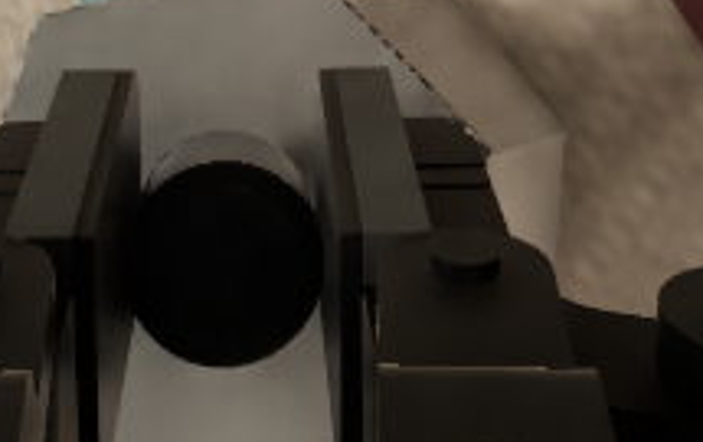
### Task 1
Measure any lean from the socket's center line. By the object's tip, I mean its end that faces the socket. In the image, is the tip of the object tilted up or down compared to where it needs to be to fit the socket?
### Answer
up

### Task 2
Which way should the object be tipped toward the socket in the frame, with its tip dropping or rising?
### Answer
dropping
